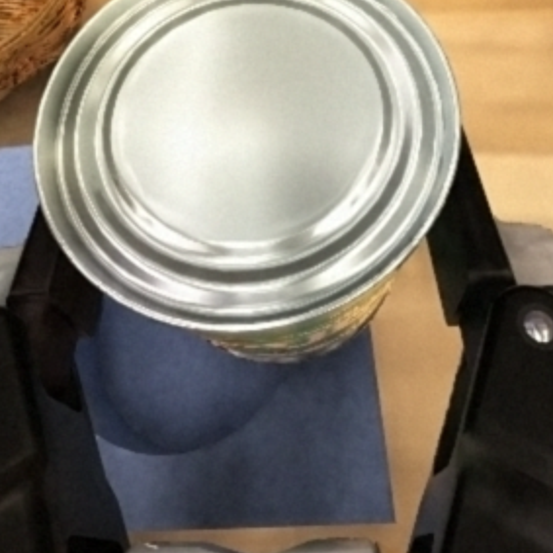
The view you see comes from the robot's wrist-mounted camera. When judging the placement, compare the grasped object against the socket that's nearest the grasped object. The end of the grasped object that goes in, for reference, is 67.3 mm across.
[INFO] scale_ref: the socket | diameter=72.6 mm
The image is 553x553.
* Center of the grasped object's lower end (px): [278, 228]
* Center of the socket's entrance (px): [177, 295]
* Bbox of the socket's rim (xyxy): [50, 175, 306, 455]
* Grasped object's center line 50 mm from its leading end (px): [260, 160]
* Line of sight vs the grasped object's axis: 16°
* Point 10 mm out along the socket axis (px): [167, 286]
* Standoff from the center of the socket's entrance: 5.6 mm
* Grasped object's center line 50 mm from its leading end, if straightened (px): [250, 147]
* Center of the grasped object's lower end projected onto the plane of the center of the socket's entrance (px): [280, 235]
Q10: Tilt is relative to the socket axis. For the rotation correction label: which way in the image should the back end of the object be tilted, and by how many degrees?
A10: Left, 2°
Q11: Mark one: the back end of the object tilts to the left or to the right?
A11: right
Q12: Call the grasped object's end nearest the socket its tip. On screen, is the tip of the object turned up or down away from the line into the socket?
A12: up
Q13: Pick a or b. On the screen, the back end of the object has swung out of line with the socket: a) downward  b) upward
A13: a
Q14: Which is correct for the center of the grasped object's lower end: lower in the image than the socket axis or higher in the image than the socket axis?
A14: Higher
